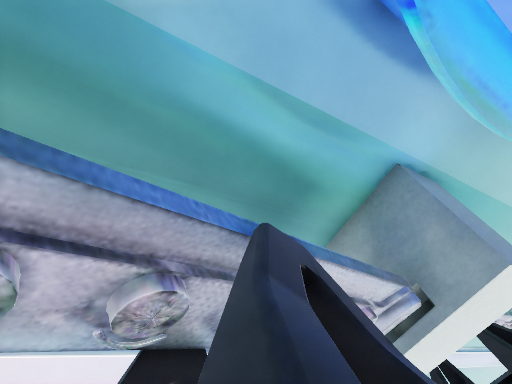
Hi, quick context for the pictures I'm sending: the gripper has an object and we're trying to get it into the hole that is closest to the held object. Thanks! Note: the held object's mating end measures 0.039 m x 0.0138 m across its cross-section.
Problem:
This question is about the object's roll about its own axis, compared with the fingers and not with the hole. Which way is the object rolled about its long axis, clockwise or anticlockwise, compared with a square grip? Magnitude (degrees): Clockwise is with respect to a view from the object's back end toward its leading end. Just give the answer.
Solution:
3° anticlockwise
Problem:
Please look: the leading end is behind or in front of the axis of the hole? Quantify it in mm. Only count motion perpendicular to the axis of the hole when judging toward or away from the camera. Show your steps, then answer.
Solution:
Leading end at [382, 316], hole at [399, 317]
Gap along the axis ≈ 29.8 mm
Pushed straight in, it lands at [418, 319]
Its miss has a component of 18.9 px toward the viewer
Scale that way ≈ 1.78 px/mm
Offset = 18.9 / 1.78 = 10.6 mm
Answer: 10.6 mm in front
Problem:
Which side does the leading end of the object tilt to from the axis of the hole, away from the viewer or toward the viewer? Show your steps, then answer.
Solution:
Leading end at [382, 316]
50 mm back along its center line: [329, 309]
If it were straight, that would be at [304, 308]
The difference has a component of 22.4 px toward the viewer
At about 1.92 px/mm, that's 22.4 / 1.92 = 11.7 mm
Its back end leans asin(11.7 / 50) = 14° that way, so its leading end points away from the viewer
Answer: Away
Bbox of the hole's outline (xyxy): [368, 282, 435, 351]
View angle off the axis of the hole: 33°
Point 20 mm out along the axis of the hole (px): [376, 315]
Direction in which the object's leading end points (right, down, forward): [0.65, 0.30, 0.70]
